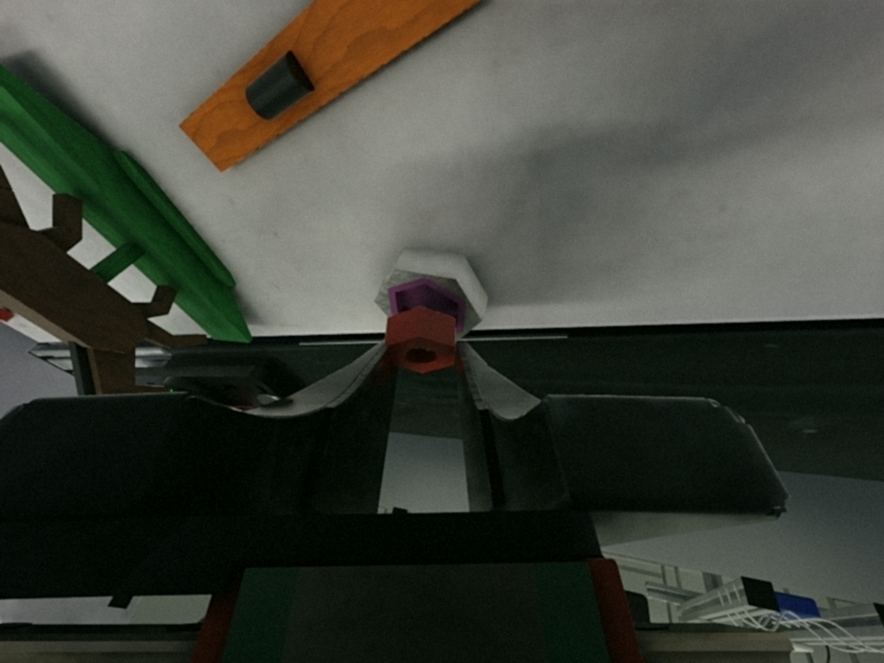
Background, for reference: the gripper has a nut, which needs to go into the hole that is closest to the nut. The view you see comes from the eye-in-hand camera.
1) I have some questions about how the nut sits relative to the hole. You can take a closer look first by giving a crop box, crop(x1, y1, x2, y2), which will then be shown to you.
crop(370, 260, 500, 390)
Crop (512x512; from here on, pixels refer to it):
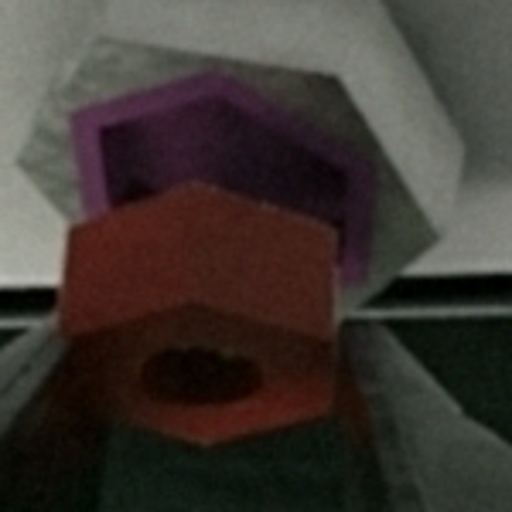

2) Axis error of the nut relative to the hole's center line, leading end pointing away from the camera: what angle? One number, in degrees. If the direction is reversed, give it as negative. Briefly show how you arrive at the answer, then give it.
If it were straight, the nut would be seen about 53° from end-on
It's seen about 58° from end-on
Its tail end leans 58 - 53 = 5° away from the camera, so its leading end points towards the camera
Answer: -5

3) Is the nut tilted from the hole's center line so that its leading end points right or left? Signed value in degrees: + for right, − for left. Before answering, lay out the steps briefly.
Leading end at (204, 266)
10 mm back along its center line: (200, 346)
If it were straight, that would be at (178, 338)
The difference has a component of 24.0 px right
At about 9.53 px/mm, that's 24.0 / 9.53 = 2.5 mm
Its tail end leans asin(2.5 / 10) = 14° that way, so its leading end points left
Answer: -14

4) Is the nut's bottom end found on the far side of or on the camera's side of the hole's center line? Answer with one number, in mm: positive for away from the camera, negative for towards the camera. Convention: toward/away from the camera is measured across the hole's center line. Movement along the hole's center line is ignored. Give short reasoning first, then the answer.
Leading end at (204, 266), hole at (222, 199)
Gap along the axis ≈ 10.6 mm
Pushed straight in, it lands at (228, 197)
Its miss has a component of 4.1 px towards the camera
Scale that way ≈ 5.62 px/mm
Offset = 4.1 / 5.62 = 0.7 mm
Answer: -0.7
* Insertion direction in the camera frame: [0.23, -0.76, 0.61]
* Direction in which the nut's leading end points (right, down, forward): [0.00, -0.85, 0.52]
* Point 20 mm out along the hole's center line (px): (173, 335)
